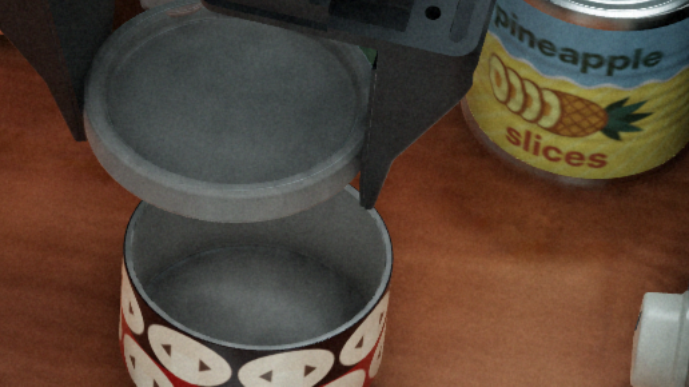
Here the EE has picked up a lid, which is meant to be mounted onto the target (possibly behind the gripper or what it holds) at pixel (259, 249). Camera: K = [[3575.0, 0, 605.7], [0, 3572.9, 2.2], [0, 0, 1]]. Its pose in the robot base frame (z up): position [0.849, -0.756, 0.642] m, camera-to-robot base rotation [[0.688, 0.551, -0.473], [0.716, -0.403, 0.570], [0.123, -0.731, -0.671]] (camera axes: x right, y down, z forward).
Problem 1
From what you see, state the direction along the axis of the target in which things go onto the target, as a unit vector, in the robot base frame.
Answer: [0.00, 0.00, -1.00]
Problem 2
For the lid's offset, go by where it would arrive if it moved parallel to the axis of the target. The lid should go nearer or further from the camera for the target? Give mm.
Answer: Nearer, 10.3 mm.
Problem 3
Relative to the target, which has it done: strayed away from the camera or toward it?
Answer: away
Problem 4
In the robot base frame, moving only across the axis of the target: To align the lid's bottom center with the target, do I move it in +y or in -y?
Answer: -y
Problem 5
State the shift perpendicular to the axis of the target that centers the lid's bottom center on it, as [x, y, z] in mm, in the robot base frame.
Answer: [13.5, -0.6, 0.0]
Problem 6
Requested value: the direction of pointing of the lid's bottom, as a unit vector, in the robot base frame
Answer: [0.02, 0.00, -1.00]
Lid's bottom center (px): (231, 119)
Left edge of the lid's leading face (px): (84, 109)
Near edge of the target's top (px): (251, 351)
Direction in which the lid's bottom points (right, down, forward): [-0.11, 0.74, 0.67]
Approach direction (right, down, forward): [-0.12, 0.73, 0.67]
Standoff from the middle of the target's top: 31.7 mm
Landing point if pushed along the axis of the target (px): (224, 215)
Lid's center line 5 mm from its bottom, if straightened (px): (232, 103)
